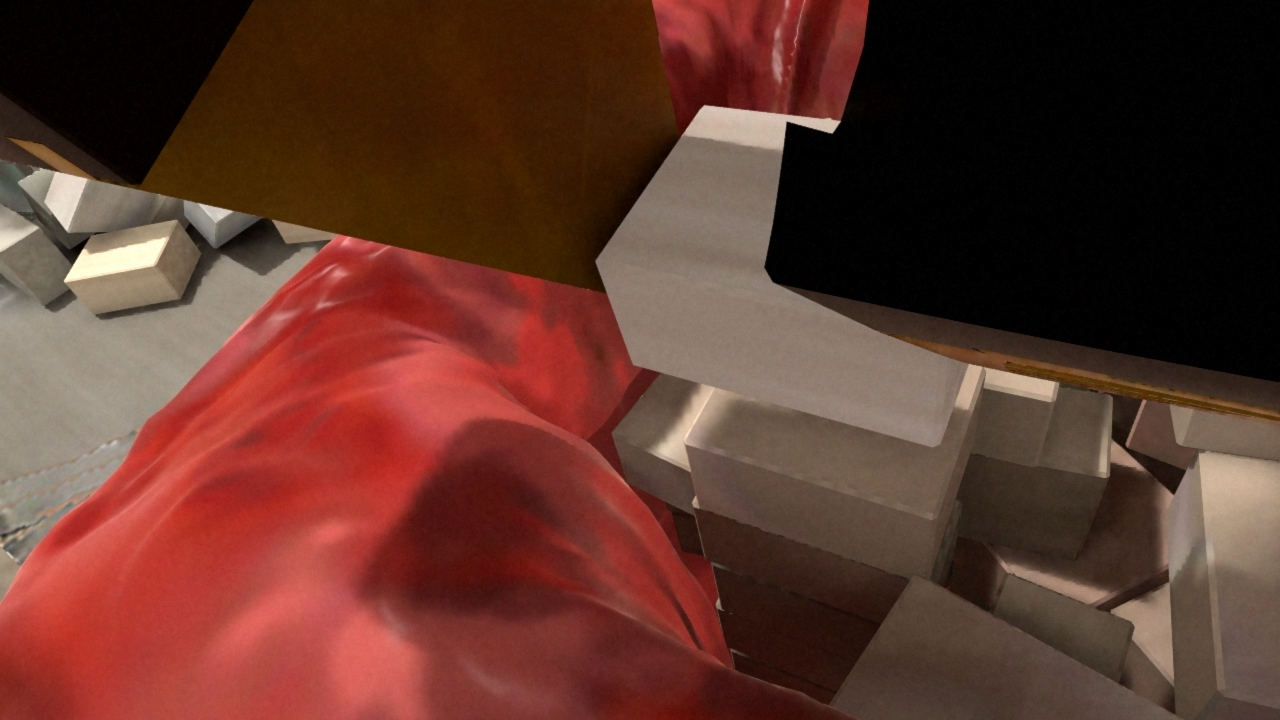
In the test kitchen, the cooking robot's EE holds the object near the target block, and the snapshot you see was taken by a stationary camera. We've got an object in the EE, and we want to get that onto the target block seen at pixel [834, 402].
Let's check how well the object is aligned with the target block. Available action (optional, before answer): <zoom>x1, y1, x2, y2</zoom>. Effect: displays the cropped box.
<zoom>600, 80, 1180, 660</zoom>
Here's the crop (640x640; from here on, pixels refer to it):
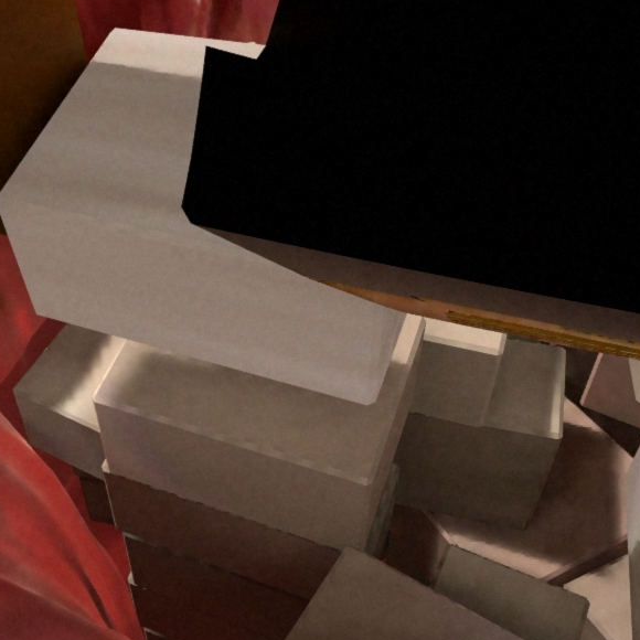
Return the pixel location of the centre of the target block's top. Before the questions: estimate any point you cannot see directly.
[258, 356]
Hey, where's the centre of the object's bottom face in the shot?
[237, 260]
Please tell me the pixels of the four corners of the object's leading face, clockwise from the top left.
[136, 147], [447, 202], [373, 410], [33, 316]
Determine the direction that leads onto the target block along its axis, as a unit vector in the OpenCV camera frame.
[0.17, 0.67, 0.72]
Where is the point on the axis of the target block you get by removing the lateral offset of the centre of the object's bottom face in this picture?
[256, 212]
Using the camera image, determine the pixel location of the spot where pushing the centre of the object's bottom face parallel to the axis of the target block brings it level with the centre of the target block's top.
[242, 402]
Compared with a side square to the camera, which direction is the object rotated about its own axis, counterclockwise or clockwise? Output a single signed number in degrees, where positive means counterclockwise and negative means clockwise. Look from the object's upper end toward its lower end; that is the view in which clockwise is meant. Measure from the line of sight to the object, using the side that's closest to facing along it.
-24
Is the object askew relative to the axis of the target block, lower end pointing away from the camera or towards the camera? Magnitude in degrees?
4 degrees away
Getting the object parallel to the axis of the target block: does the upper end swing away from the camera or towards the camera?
Away
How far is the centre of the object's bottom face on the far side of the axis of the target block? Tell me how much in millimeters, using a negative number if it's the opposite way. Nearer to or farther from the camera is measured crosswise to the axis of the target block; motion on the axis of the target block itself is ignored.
-7.3
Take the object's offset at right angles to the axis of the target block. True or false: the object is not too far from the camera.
True
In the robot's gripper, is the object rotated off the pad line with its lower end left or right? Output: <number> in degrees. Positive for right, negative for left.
0
